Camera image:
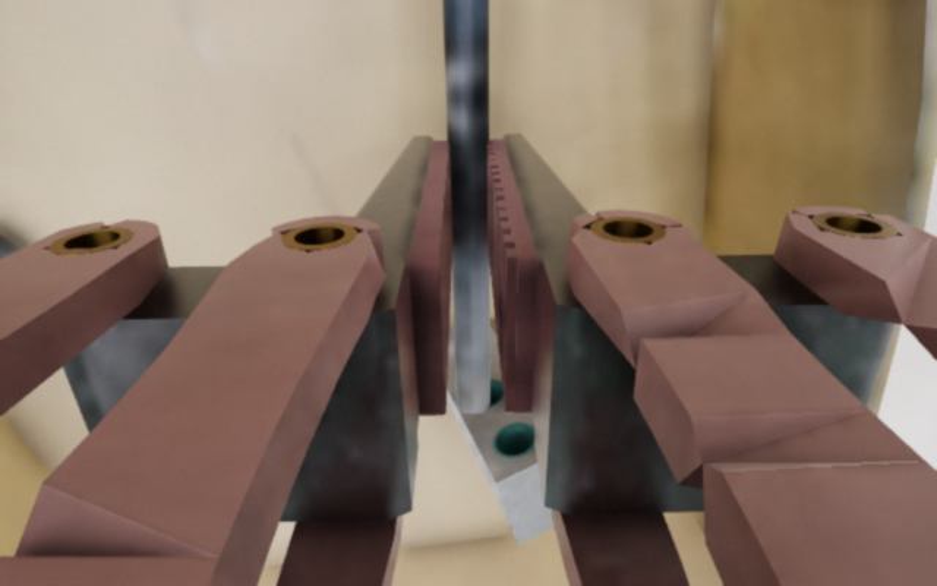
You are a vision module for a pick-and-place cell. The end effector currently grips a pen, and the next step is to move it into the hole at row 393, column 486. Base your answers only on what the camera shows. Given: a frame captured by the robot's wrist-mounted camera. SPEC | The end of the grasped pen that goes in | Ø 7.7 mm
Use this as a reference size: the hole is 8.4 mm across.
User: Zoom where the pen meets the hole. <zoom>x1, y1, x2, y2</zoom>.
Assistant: <zoom>350, 240, 600, 490</zoom>
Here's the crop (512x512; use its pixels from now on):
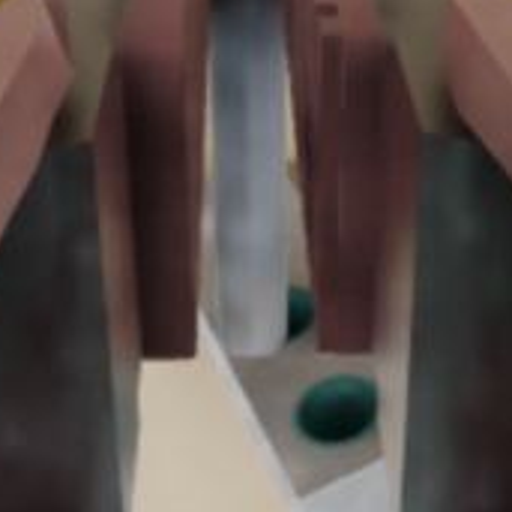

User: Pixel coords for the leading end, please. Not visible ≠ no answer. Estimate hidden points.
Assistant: (252, 340)

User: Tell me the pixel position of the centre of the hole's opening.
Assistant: (279, 316)

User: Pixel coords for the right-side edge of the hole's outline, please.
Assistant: (313, 303)

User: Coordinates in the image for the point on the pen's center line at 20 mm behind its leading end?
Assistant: (249, 184)

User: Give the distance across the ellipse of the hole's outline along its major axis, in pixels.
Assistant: 72

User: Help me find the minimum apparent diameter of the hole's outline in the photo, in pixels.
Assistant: 47

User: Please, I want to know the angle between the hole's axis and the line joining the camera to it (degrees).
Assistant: 50

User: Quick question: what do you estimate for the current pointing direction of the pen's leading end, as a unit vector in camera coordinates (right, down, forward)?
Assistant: [0.02, 0.90, 0.44]

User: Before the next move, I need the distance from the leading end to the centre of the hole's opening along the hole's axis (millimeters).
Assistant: 3.3

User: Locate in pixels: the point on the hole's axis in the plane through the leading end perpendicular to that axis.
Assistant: (272, 295)

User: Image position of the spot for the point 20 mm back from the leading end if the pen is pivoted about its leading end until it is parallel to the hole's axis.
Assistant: (200, 201)

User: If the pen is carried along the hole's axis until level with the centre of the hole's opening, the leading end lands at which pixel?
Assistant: (260, 362)

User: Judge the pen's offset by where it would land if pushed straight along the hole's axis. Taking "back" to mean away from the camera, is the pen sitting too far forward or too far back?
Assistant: too far forward

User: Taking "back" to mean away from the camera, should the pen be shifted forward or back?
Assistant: back

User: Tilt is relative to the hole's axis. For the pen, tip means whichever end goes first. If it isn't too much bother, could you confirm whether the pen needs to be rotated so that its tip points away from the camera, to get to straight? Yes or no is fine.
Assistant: Yes

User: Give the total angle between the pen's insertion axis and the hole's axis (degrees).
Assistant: 16
